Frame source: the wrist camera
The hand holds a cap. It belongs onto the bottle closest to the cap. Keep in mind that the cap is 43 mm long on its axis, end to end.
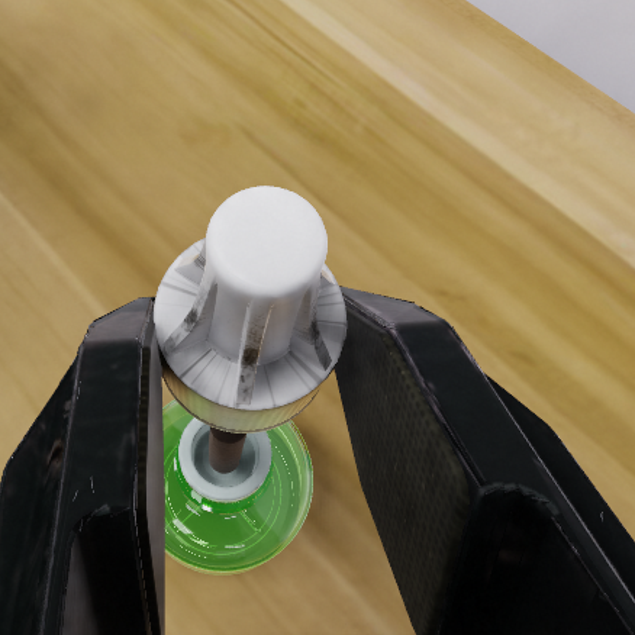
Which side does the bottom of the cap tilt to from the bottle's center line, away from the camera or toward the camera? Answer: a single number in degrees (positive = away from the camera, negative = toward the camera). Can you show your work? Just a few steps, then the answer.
If it were straight, the cap would be seen about 21° from end-on
It's seen about 17° from end-on
Its back end leans 21 - 17 = 4° toward the camera, so its bottom points away from the camera
Answer: 4

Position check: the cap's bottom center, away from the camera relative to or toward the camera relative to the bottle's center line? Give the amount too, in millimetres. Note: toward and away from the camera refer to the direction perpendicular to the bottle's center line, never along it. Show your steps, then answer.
Bottom at (242, 347), bottle at (229, 424)
Gap along the axis ≈ 14.5 mm
Pushed straight on, it lands at (238, 374)
Its miss has a component of 49.9 px away from the camera
Scale that way ≈ 5.25 px/mm
Offset = 49.9 / 5.25 = 9.5 mm
Answer: away, 9.5 mm

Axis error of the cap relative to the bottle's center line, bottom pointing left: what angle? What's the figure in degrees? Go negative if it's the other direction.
1

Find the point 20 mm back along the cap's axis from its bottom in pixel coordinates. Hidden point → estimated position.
(251, 307)

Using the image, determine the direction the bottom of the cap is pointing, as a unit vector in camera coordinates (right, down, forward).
[0.01, 0.36, 0.93]
